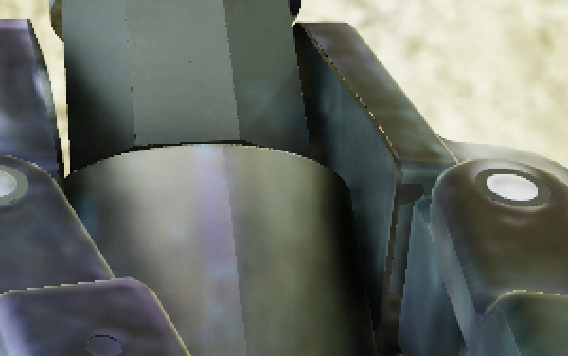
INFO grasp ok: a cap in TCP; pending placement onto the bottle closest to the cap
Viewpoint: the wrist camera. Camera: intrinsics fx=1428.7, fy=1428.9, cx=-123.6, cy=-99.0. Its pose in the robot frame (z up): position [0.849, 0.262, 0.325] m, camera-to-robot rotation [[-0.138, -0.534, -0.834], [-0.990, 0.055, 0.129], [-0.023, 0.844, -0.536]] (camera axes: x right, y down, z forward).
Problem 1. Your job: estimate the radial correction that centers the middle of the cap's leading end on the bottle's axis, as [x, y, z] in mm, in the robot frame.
[-3.1, -0.3, 0.0]
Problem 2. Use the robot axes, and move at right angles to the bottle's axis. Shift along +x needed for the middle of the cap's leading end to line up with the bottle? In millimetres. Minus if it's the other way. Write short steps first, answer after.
Move right ≈ 0.1 mm, along [0.08, -1.00, 0.00]
Move to the far side ≈ 3.2 mm, along [-1.00, -0.08, 0.00]
x: 0.1 × 0.08 + 3.2 × -1.0 = -3.2 mm
Answer: -3.2
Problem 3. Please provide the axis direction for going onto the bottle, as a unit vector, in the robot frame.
[0.00, 0.00, -1.00]
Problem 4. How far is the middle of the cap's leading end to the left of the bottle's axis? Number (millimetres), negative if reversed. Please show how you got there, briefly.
Leading end at (191, 207), bottle at (190, 187)
Gap along the axis ≈ 3.3 mm
Pushed straight on, it lands at (188, 176)
Its miss has a component of 0.7 px left
Scale that way ≈ 9.53 px/mm
Offset = 0.7 / 9.53 = 0.1 mm
Answer: 0.1
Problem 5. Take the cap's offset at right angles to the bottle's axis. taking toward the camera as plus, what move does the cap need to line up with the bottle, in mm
-3.2 mm
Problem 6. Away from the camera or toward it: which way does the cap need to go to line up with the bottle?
away
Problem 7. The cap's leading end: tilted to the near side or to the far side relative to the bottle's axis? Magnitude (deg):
2° to the far side
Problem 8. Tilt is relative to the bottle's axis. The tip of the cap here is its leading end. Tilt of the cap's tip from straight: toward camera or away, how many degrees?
Away, 2°
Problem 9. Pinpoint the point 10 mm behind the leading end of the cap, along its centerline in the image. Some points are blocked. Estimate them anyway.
(201, 301)
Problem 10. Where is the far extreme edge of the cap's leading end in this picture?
(197, 260)
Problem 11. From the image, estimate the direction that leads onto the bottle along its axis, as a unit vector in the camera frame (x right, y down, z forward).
[0.02, -0.84, 0.54]
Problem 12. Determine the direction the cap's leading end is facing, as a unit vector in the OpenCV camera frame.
[0.03, -0.83, 0.56]
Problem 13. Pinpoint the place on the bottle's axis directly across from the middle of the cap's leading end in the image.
(193, 217)
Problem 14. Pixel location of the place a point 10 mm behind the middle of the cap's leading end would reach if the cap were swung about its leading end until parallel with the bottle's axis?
(201, 301)
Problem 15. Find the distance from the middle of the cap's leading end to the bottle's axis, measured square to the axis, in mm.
3.2
